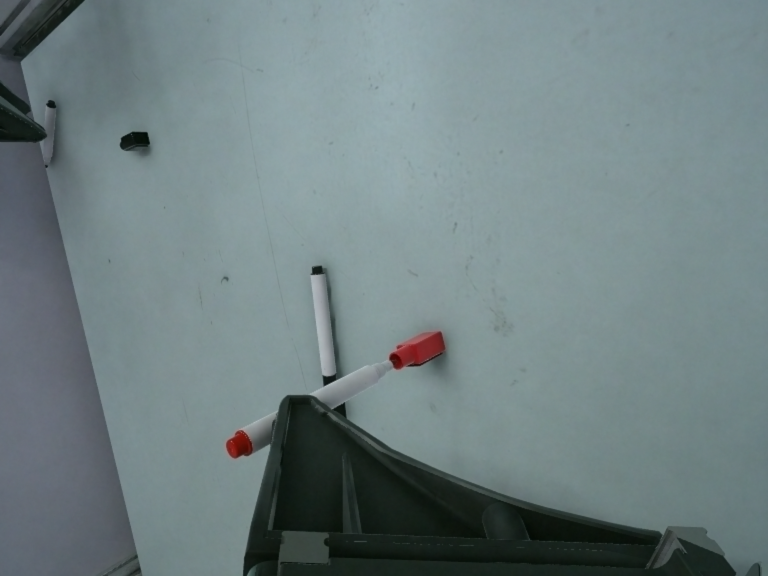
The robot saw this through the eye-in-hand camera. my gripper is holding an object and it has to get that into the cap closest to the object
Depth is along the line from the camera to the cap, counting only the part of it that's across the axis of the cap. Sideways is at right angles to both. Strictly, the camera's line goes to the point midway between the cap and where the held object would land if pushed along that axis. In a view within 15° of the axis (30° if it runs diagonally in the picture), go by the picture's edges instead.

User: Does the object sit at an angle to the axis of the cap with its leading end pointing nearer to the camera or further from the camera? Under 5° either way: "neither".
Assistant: neither
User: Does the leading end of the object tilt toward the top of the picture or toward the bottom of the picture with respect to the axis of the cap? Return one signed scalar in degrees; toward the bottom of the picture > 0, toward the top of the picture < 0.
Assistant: 0
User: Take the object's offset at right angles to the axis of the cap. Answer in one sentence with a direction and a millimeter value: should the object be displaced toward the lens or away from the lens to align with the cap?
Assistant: It should be displaced 9.8 mm away from the lens.
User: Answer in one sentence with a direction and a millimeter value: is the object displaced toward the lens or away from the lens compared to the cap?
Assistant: It is displaced 9.8 mm toward the lens.
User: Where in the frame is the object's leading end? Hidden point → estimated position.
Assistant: (396, 361)
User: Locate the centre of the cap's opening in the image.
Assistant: (395, 361)
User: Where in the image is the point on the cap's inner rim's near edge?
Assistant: (400, 358)
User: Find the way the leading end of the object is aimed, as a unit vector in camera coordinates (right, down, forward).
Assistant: [0.63, -0.22, 0.75]
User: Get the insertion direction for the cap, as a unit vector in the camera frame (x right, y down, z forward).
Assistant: [0.64, -0.22, 0.74]
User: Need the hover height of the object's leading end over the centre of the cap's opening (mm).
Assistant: 9.9 mm
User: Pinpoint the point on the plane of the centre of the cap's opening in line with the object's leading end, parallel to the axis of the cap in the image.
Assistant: (408, 354)
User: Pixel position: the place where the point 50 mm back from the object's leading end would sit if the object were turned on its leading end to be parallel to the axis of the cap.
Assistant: (316, 403)
